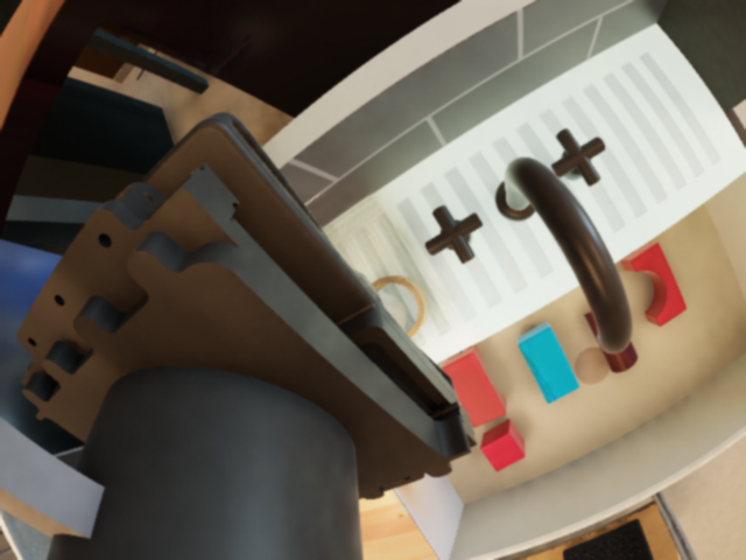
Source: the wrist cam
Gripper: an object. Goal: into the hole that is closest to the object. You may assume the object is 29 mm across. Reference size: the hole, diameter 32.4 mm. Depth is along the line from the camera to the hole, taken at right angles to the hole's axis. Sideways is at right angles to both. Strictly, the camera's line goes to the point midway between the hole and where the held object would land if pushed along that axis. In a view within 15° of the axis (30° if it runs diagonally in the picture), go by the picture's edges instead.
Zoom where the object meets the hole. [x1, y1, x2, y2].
[330, 250, 450, 370]
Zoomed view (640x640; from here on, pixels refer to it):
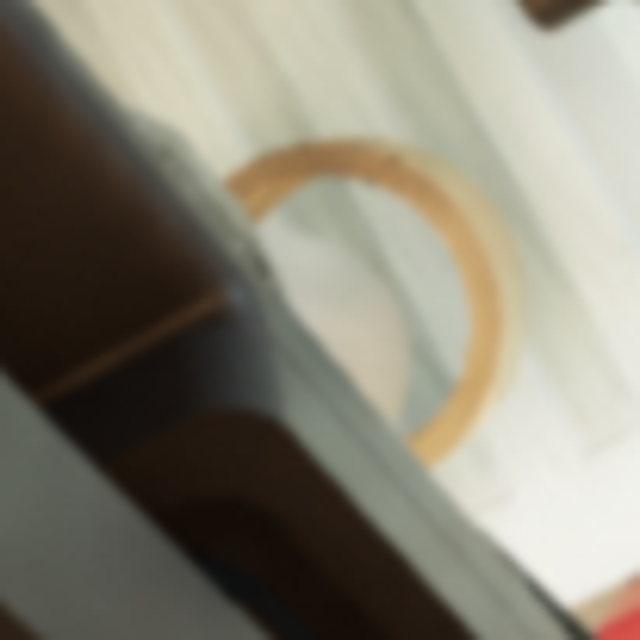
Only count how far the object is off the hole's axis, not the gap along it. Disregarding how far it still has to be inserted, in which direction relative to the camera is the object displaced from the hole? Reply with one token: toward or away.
away
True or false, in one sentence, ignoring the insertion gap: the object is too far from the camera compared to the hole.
True, it is too far from the camera.
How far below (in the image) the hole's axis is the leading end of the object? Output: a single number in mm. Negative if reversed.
2.4
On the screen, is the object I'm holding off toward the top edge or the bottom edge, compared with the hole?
bottom
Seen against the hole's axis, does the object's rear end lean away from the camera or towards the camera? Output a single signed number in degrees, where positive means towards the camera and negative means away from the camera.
4
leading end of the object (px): [285, 363]
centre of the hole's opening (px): [329, 321]
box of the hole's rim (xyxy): [194, 176, 469, 462]
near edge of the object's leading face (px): [401, 314]
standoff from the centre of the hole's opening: 3.6 mm
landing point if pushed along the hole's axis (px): [295, 358]
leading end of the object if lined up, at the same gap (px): [319, 325]
